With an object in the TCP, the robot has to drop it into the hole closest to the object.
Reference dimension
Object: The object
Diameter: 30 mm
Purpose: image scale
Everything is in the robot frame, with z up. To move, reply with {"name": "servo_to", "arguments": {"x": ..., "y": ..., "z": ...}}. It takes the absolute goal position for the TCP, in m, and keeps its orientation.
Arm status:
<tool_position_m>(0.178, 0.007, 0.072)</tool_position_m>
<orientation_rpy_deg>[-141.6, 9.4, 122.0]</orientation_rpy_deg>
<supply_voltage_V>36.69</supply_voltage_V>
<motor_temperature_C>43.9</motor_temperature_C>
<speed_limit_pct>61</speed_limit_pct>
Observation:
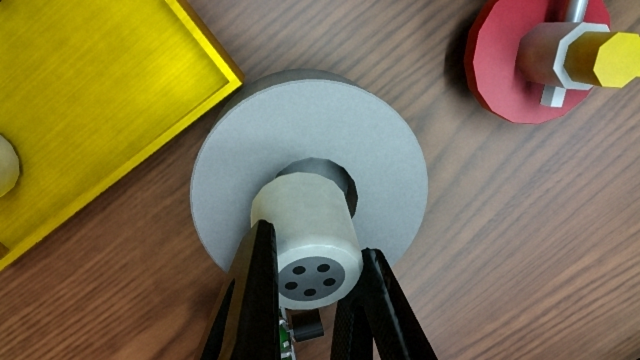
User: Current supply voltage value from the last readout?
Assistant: 36.69 V
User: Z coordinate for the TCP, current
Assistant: 0.072 m
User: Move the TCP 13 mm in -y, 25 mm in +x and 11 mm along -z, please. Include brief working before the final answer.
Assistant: Now at (0.178, 0.007, 0.072)
Move by (0.025, -0.013, -0.011)
x: 0.178 + 0.025 = 0.203
y: 0.007 - 0.013 = -0.006
z: 0.072 - 0.011 = 0.061
So: {"name": "servo_to", "arguments": {"x": 0.203, "y": -0.006, "z": 0.061}}
